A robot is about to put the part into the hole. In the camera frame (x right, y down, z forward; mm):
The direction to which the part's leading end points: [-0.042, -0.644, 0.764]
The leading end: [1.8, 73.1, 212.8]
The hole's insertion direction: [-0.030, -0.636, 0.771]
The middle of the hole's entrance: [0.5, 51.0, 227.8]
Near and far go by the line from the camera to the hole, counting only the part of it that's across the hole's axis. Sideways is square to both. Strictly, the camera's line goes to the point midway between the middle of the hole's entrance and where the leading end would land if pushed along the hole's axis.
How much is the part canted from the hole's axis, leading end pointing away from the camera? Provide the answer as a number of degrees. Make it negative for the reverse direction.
-1
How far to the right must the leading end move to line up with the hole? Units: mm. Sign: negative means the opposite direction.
-0.4
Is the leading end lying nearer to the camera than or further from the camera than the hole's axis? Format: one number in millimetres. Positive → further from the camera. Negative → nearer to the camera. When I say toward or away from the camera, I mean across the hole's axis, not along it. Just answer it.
7.5
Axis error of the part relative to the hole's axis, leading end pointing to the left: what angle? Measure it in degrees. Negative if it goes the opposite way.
1
